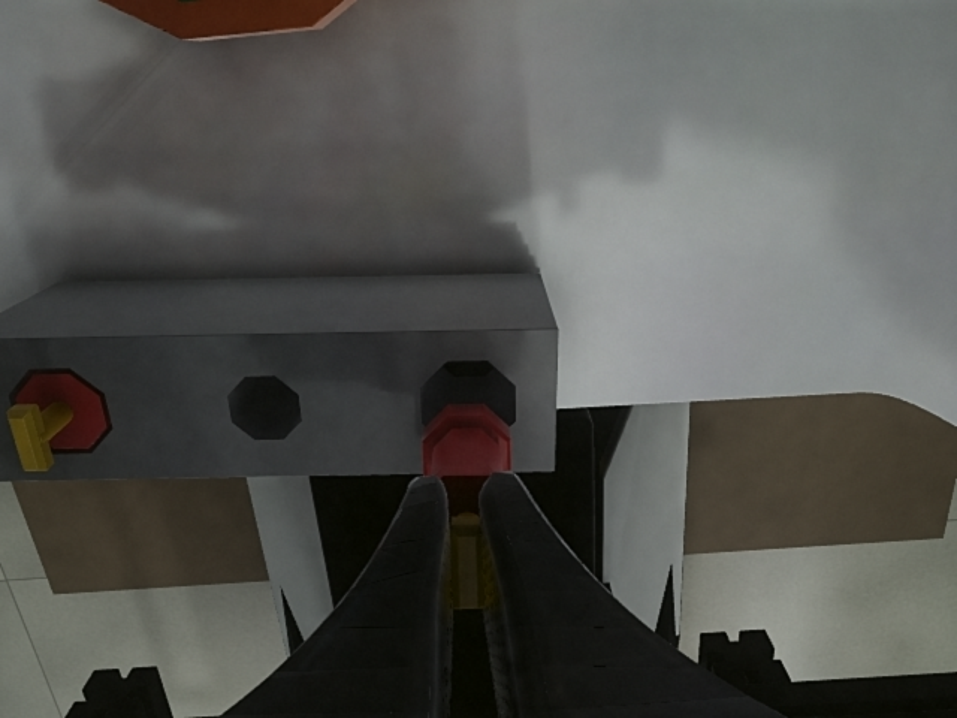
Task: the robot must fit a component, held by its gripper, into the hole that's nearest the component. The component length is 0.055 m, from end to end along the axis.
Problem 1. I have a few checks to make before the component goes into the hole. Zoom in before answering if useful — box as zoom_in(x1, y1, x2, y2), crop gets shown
zoom_in(230, 280, 660, 710)
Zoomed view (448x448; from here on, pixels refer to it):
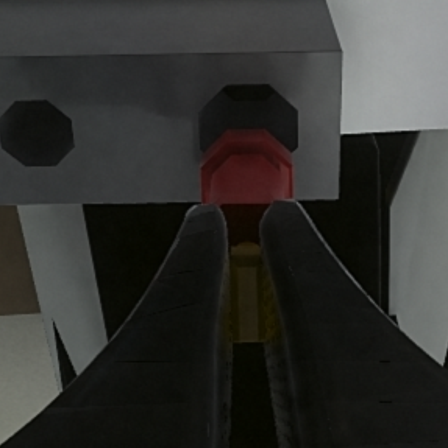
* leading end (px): x=246, y=169
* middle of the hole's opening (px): x=248, y=130
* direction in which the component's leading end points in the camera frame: [-0.02, -0.25, 0.97]
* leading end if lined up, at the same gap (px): x=248, y=137
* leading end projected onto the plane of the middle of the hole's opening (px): x=247, y=161
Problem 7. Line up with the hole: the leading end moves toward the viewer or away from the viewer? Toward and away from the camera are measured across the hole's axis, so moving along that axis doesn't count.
toward
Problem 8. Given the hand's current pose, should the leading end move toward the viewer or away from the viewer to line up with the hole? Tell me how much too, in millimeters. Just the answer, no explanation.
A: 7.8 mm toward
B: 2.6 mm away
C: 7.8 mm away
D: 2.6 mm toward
A
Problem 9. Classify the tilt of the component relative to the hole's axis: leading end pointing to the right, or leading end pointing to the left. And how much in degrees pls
0°
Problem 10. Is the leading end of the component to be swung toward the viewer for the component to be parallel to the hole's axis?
yes
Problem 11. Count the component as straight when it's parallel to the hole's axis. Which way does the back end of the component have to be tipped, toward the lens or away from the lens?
Away from the lens
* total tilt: 8°
